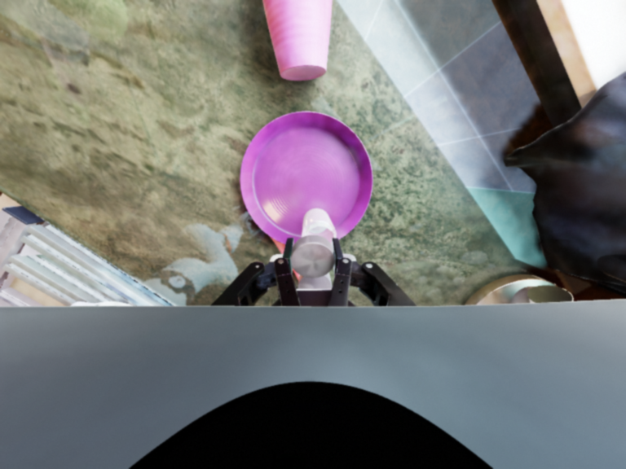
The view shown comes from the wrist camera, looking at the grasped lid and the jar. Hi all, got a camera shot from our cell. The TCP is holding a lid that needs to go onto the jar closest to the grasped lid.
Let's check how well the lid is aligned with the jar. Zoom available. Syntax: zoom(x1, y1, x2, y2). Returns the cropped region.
zoom(260, 200, 360, 300)
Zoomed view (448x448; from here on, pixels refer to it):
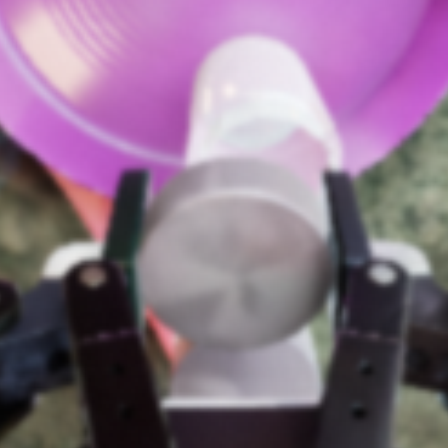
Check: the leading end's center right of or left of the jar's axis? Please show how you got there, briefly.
Leading end at [235, 236], jar at [267, 181]
Gap along the axis ≈ 23.3 mm
Pushed straight on, it lands at [233, 199]
Its miss has a component of 36.0 px left
Scale that way ≈ 3.89 px/mm
Offset = 36.0 / 3.89 = 9.3 mm
Answer: left
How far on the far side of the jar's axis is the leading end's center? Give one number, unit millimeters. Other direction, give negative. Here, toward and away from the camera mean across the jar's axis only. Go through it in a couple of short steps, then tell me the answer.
Leading end at [235, 236], jar at [267, 181]
Gap along the axis ≈ 23.3 mm
Pushed straight on, it lands at [233, 199]
Its miss has a component of 13.7 px farther from the camera
Scale that way ≈ 3.66 px/mm
Offset = 13.7 / 3.66 = 3.7 mm
Answer: 3.7
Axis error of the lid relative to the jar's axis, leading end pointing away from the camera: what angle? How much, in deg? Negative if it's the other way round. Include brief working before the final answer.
Leading end at [235, 236]
10 mm back along its center line: [235, 263]
If it were straight, that would be at [236, 255]
The difference has a component of 7.7 px farther from the camera
At about 4.16 px/mm, that's 7.7 / 4.16 = 1.9 mm
Its tail end leans asin(1.9 / 10) = 11° that way, so its leading end points closer to the camera
Answer: -11
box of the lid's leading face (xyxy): [143, 156, 328, 309]
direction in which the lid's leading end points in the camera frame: [-0.01, -0.49, 0.87]
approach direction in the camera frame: [-0.03, -0.32, 0.95]
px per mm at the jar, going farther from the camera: 3.7
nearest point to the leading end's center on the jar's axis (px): [273, 217]
